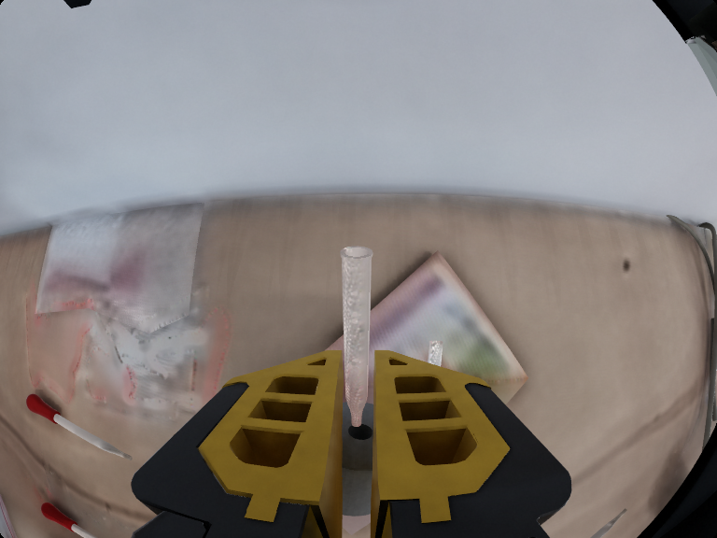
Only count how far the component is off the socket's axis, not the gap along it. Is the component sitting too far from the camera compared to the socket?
Yes
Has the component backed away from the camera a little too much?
Yes
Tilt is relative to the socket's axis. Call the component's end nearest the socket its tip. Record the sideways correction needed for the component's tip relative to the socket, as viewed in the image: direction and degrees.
Left, 5°
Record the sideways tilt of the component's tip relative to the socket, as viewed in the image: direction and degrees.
Right, 5°
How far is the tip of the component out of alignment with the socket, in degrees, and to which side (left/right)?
5 degrees, right
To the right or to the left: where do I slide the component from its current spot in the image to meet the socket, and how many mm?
To the right, 2 mm
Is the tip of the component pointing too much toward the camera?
No
